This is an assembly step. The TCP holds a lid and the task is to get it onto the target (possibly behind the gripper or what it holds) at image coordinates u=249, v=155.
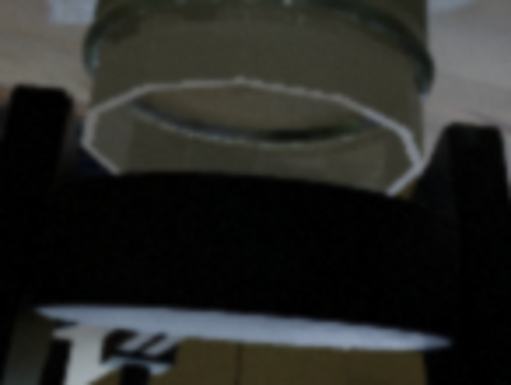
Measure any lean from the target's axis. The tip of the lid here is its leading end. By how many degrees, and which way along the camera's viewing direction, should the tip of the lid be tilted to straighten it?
8° away from the camera
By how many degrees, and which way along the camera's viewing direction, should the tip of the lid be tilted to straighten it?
8° away from the camera
